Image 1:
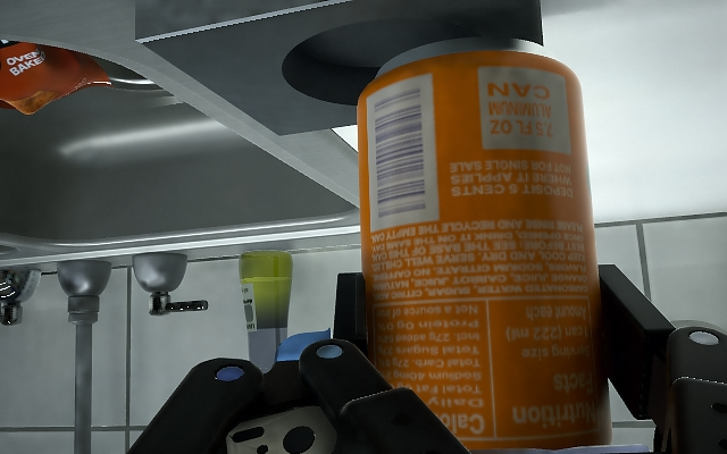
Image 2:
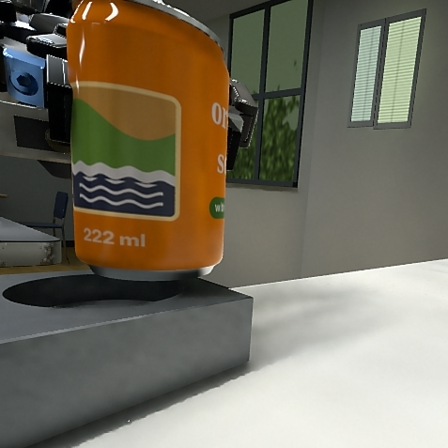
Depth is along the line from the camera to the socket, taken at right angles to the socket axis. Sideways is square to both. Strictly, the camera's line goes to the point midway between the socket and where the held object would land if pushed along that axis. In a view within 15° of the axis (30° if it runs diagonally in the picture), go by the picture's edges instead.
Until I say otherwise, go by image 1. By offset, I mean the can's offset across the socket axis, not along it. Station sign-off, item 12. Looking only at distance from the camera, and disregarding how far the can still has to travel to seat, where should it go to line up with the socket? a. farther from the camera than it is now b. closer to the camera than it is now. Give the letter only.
a
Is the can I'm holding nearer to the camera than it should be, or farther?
It's nearer than it should be.
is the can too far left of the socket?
no
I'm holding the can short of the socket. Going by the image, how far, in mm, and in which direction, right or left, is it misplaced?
21 mm, right
